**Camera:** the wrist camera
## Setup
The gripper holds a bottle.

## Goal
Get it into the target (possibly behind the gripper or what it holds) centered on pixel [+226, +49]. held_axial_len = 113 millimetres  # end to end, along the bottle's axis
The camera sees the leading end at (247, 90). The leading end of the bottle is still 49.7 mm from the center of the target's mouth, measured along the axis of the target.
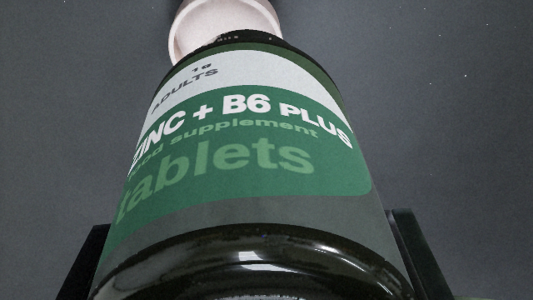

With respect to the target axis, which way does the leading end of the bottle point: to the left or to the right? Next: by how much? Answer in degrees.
Left, 1°
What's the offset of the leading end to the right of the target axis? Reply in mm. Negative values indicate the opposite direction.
9.6
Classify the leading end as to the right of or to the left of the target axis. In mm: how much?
Right, 9.6 mm
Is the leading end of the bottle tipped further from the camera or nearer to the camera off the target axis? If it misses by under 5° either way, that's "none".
none
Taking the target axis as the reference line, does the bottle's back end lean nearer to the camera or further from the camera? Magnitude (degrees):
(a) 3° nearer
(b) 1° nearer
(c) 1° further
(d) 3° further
a
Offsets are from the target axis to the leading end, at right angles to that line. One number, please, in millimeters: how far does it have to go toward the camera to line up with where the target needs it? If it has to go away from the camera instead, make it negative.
-7.5 mm
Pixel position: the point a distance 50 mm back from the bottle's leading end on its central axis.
(249, 169)
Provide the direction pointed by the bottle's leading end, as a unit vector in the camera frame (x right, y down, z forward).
[-0.04, -0.56, 0.83]
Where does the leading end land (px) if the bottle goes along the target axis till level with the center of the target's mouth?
(247, 36)
